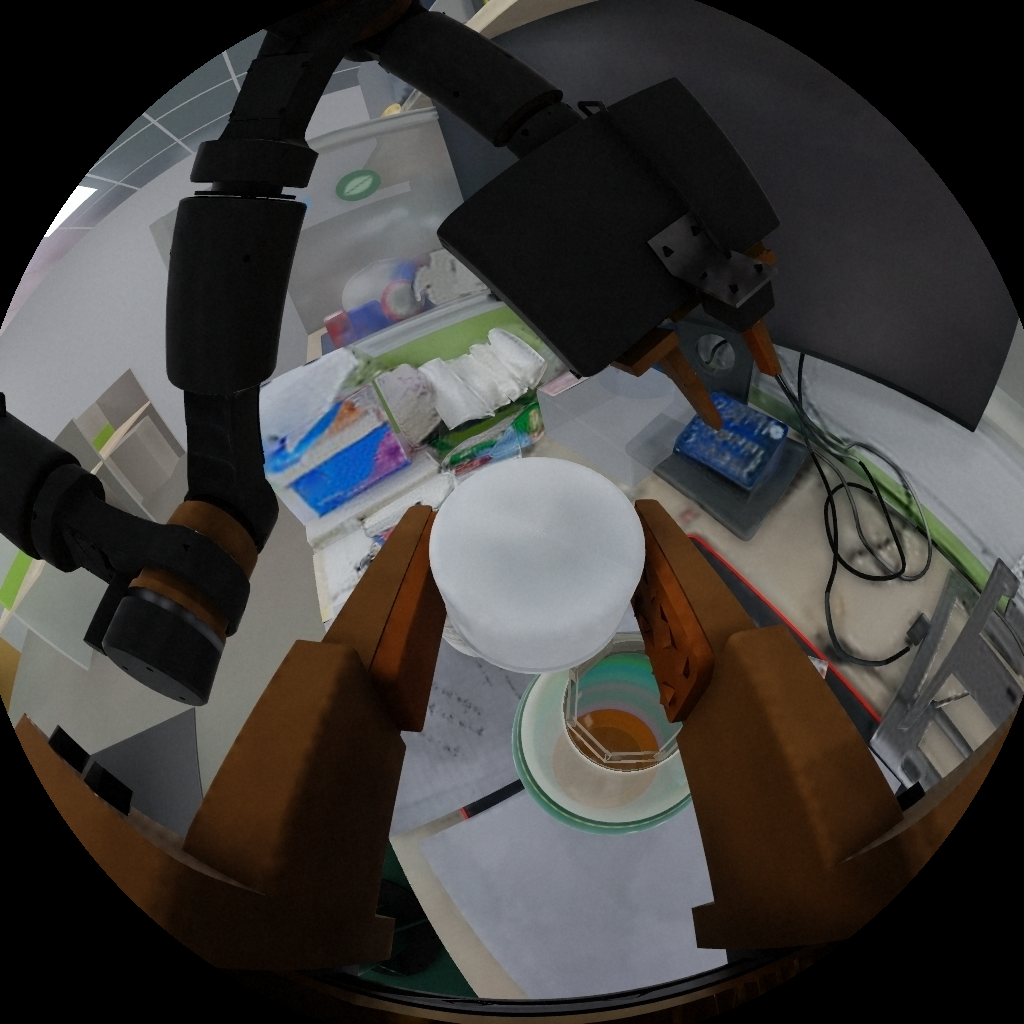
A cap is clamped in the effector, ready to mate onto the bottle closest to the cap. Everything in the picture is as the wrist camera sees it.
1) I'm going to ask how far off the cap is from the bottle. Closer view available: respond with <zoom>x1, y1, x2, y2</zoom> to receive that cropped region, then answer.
<zoom>340, 480, 870, 1010</zoom>
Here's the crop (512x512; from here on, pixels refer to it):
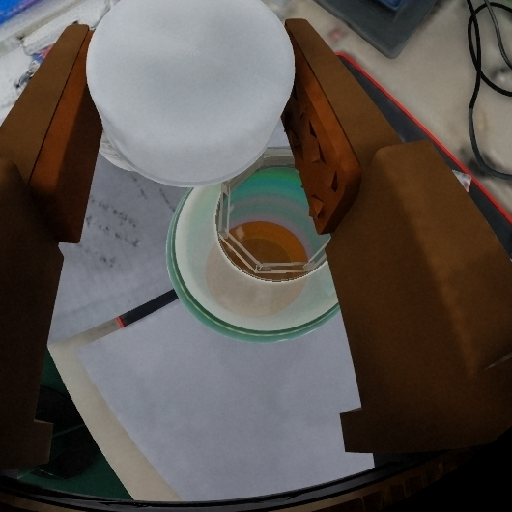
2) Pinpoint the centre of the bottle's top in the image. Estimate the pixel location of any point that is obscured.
(285, 205)
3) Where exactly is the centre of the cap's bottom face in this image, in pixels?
(189, 101)
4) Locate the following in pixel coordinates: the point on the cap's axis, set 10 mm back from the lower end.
(190, 71)
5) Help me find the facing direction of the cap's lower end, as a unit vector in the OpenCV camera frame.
[0.05, 0.61, 0.79]
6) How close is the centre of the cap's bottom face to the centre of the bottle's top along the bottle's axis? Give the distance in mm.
Unclear from nearly end-on: roughly 8 to 19 mm. A look from the side would help.
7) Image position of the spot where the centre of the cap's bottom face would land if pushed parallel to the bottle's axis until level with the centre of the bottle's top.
(198, 130)
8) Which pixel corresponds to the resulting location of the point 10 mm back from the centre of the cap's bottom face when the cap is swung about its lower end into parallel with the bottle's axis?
(180, 67)
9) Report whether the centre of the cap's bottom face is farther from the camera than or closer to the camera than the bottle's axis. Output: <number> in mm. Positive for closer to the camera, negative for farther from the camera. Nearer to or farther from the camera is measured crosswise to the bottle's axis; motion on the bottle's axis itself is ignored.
-16.6
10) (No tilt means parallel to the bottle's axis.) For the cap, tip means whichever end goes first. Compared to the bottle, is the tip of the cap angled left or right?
Left.
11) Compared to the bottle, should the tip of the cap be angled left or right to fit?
Right.
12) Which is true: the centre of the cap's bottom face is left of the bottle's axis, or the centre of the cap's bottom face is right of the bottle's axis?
Left
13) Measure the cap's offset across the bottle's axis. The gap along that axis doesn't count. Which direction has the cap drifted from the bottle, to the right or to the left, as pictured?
It has drifted to the left.
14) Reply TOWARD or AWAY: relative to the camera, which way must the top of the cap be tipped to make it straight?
AWAY
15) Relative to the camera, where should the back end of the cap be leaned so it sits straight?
Away from the camera
